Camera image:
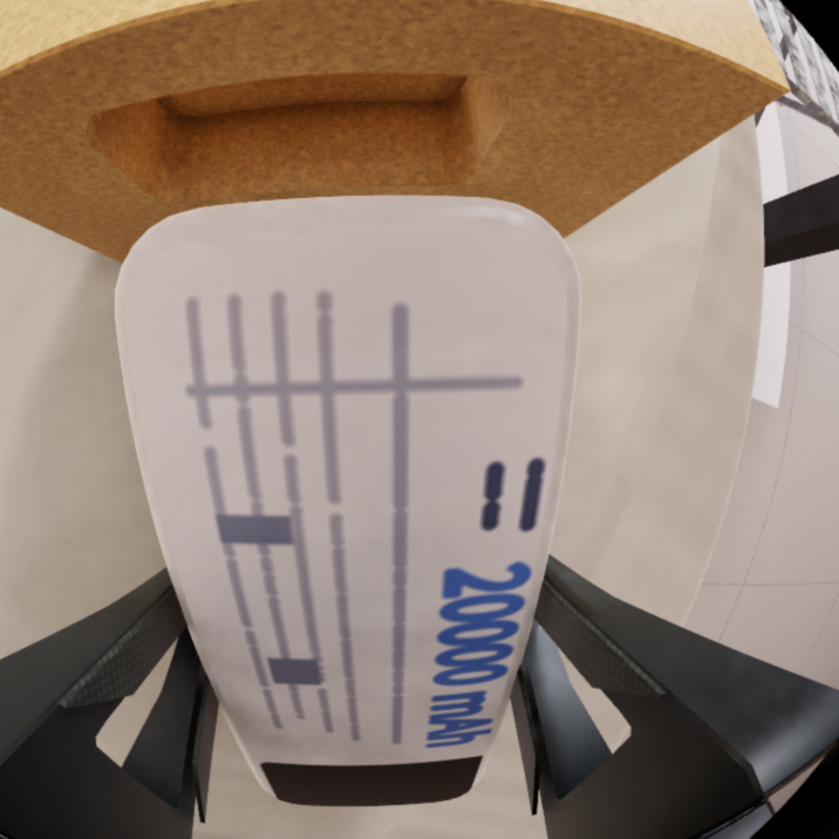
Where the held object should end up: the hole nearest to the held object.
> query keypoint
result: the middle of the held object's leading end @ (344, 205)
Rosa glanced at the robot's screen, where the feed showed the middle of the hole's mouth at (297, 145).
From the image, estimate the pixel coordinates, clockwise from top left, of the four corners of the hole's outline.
(64, 123), (528, 82), (468, 187), (162, 205)
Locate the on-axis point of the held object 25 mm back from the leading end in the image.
(348, 358)
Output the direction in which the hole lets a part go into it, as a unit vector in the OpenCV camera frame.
[-0.04, -1.00, -0.03]
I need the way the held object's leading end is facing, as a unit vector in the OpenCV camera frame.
[-0.02, -0.96, -0.28]
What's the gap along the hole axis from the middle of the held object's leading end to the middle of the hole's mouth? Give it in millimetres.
14 mm
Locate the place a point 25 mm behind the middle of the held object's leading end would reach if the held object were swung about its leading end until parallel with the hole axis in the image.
(349, 362)
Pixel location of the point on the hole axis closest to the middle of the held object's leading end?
(296, 216)
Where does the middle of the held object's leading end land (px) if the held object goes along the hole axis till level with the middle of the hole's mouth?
(343, 131)
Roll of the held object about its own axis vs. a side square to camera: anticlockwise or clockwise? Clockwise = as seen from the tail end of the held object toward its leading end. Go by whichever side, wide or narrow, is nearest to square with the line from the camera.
anticlockwise
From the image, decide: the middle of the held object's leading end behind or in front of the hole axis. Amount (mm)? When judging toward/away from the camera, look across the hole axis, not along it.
in front, 5 mm
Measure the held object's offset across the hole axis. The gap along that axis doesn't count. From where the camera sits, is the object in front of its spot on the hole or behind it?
in front
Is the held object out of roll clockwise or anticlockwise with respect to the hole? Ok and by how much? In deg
0°
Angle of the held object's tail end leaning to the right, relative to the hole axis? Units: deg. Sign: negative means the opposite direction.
1
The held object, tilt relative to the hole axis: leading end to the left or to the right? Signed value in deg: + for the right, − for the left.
-1
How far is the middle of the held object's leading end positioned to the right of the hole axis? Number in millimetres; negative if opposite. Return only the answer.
8
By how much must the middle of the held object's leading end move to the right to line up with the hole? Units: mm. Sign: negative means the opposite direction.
-8
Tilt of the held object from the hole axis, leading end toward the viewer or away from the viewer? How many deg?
toward, 15°
